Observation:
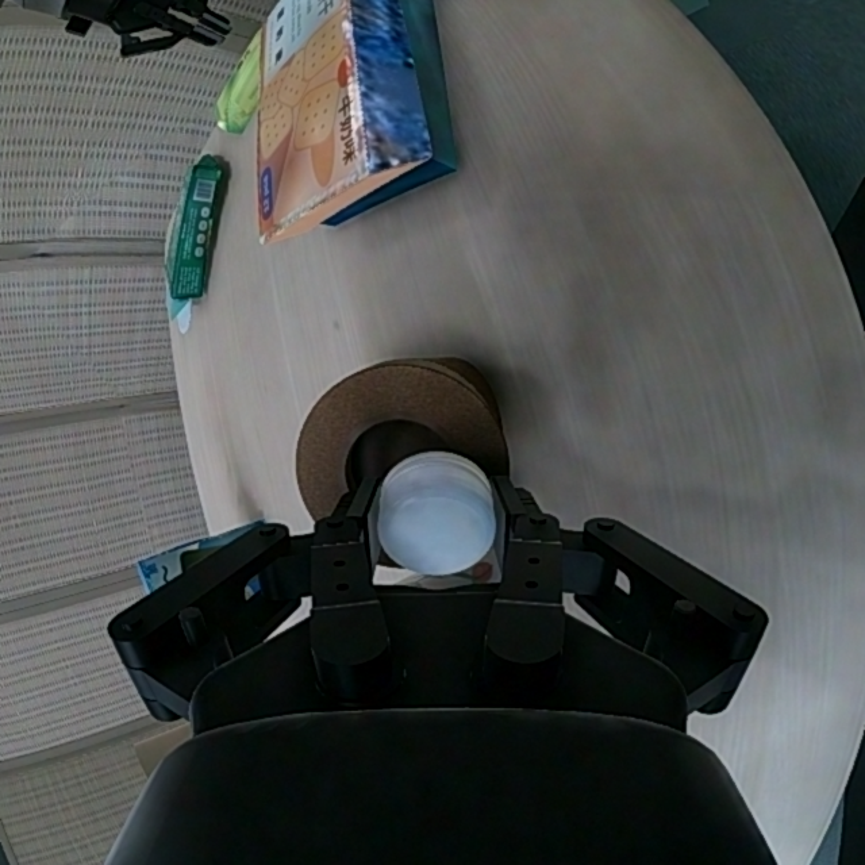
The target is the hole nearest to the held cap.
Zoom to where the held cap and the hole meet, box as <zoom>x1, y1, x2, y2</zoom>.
<zoom>320, 400, 600, 680</zoom>
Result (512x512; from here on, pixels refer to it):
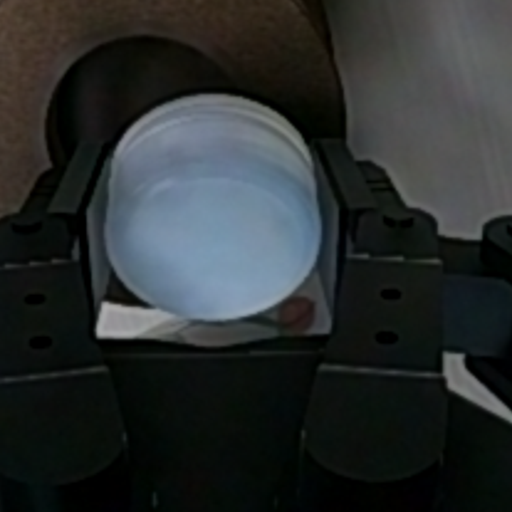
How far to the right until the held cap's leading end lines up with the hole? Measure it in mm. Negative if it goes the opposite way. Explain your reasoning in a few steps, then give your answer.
Leading end at [211, 182], hole at [146, 137]
Gap along the axis ≈ 8.9 mm
Pushed straight in, it lands at [212, 167]
Its miss has a component of 69.9 px to the right
Scale that way ≈ 4.75 px/mm
Offset = 69.9 / 4.75 = 14.7 mm
Answer: -14.7
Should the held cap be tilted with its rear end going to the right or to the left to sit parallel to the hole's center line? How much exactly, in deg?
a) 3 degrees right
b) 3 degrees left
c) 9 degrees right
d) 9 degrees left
b
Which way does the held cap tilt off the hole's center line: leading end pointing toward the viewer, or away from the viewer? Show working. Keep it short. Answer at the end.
Leading end at [211, 182]
20 mm back along its center line: [213, 246]
If it were straight, that would be at [210, 225]
The difference has a component of 22.1 px away from the viewer
At about 5.01 px/mm, that's 22.1 / 5.01 = 4.4 mm
Its rear end leans asin(4.4 / 20) = 13° that way, so its leading end points toward the viewer
Answer: Toward
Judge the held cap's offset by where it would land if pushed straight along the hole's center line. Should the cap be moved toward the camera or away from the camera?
toward the camera
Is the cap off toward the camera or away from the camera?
away from the camera
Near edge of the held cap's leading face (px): [229, 94]
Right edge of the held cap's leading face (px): [311, 193]
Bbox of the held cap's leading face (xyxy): [109, 93, 313, 259]
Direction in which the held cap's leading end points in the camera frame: [-0.01, -0.44, 0.90]
